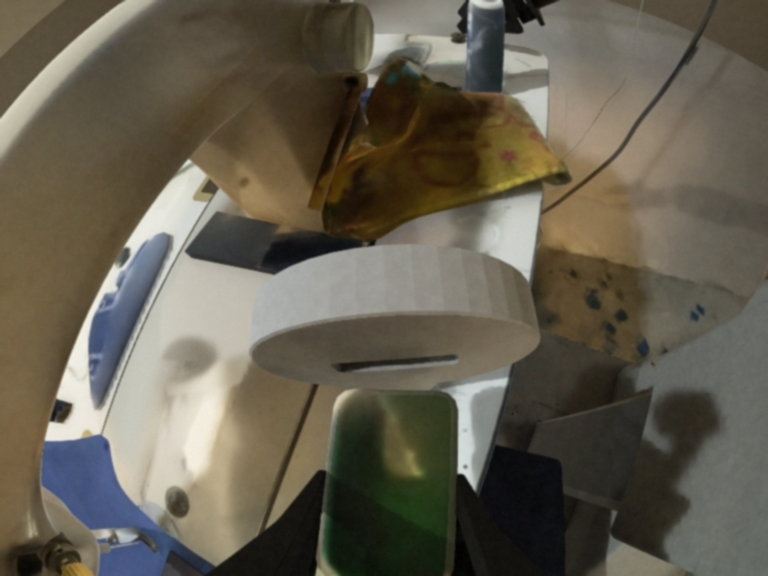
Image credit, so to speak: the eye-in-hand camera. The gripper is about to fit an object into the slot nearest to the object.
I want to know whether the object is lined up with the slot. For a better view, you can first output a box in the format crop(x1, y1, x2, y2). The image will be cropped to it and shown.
crop(240, 216, 600, 576)
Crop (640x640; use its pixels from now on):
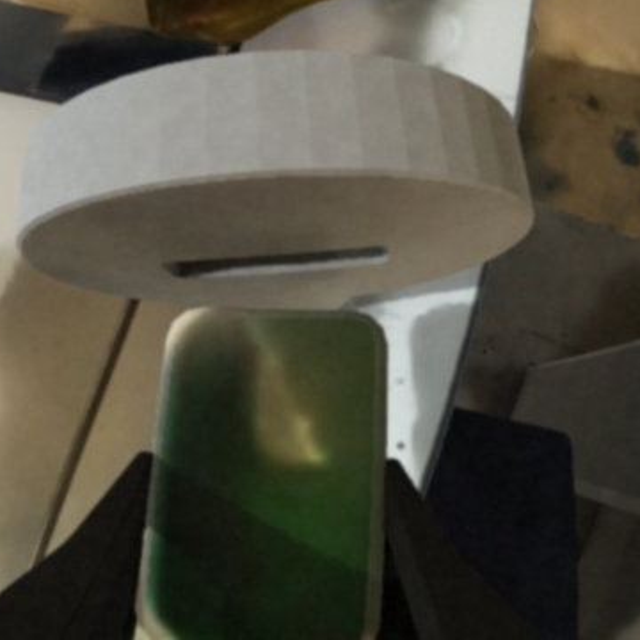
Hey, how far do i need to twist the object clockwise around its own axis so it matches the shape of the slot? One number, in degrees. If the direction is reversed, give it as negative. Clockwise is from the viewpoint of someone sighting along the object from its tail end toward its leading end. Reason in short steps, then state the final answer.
Across its leading end, its midline runs from (190, 312) to (371, 315)
Matched to the slot, that would run from (190, 311) to (371, 316)
So it's rolled about 0°
Final answer: 0
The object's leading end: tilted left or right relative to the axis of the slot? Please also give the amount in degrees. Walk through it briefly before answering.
Leading end at (279, 315)
50 mm back along its center line: (263, 539)
If it were straight, that would be at (290, 535)
The difference has a component of 26.1 px left
At about 4.81 px/mm, that's 26.1 / 4.81 = 5.4 mm
Its tail end leans asin(5.4 / 50) = 6° that way, so its leading end points right
Final answer: right, 6°
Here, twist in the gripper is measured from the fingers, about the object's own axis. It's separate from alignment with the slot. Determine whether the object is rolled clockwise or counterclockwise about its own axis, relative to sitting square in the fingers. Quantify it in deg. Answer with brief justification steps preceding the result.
Across its leading end, its midline runs from (190, 312) to (371, 315)
Square in the fingers, that would run from (188, 308) to (370, 319)
So it's rolled about 7° counterclockwise
Final answer: counterclockwise, 7°
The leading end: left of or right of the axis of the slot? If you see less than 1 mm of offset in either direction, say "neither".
neither
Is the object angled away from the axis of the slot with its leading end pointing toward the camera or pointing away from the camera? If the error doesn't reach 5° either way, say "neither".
away
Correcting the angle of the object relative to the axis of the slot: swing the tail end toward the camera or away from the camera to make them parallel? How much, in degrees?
away, 9°
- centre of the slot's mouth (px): (276, 264)
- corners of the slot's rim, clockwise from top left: (156, 262), (391, 244), (386, 263), (177, 278)
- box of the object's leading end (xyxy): [183, 302, 372, 324]
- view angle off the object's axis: 73°
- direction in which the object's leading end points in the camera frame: [0.07, -0.83, 0.56]
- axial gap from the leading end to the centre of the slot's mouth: 11.7 mm
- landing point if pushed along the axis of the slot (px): (276, 264)
